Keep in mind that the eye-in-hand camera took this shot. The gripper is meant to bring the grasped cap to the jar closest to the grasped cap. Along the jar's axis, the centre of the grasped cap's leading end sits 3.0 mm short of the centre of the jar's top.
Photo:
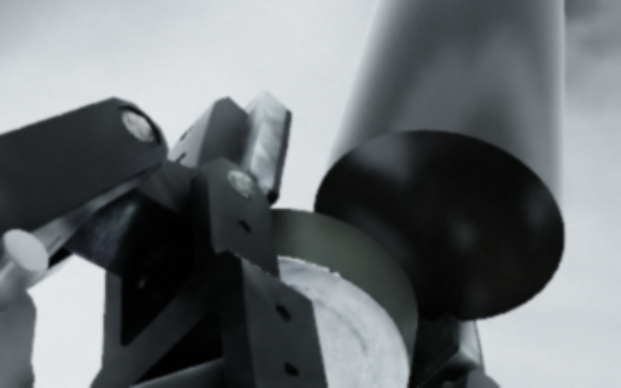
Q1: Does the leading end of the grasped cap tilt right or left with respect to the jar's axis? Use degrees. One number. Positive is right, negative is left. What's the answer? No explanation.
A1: 0.0
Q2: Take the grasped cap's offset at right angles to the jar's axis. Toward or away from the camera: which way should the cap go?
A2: Toward the camera
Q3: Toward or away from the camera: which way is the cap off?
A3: Away from the camera
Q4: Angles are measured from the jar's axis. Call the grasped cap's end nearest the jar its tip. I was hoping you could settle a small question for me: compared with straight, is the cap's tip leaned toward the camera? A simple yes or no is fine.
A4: No
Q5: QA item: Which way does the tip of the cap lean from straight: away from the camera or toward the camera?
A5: The tip leans 3.0° away from the camera.
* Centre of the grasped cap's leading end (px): [299, 303]
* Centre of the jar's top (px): [435, 232]
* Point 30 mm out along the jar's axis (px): [413, 380]
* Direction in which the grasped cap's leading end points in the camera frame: [0.20, -0.48, 0.85]
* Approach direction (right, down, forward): [0.21, -0.52, 0.83]
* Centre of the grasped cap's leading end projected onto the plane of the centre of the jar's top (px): [303, 290]
